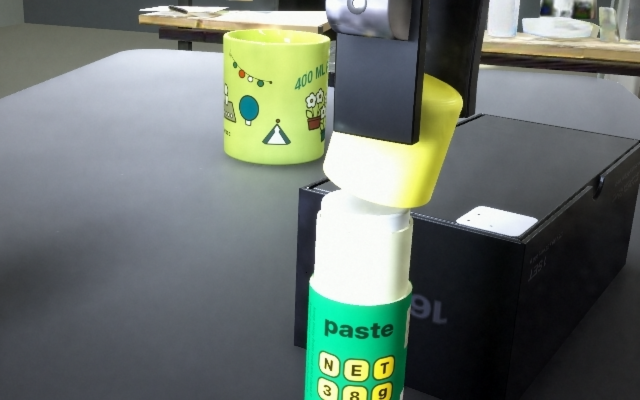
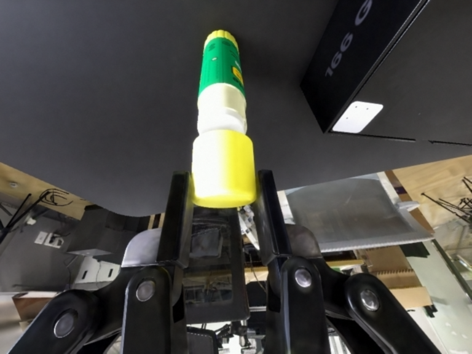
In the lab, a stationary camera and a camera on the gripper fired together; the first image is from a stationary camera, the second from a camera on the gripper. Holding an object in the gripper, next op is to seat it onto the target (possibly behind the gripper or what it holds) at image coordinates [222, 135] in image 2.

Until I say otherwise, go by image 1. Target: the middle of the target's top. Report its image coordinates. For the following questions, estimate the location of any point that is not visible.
(366, 201)

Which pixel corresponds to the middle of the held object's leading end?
(377, 180)

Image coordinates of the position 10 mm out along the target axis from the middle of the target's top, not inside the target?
(368, 166)

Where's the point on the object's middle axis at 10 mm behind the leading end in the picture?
(387, 148)

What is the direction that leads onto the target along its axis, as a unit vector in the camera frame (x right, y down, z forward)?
[-0.04, 0.95, 0.32]

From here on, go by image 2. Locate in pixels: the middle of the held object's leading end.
(223, 147)

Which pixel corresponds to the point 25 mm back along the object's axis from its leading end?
(223, 193)

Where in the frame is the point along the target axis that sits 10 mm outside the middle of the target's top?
(222, 148)

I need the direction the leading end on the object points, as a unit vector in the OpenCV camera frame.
[-0.04, -0.93, 0.36]

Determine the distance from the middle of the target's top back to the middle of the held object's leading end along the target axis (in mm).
6 mm

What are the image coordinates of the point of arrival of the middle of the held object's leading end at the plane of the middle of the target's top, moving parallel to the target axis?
(223, 138)

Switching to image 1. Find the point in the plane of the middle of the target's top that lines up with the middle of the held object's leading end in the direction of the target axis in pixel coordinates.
(375, 202)

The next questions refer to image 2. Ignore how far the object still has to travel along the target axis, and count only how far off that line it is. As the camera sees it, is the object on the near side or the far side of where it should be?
the far side

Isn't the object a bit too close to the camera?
No

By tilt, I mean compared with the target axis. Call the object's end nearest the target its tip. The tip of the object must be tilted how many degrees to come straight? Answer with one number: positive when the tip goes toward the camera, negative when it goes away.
-14°
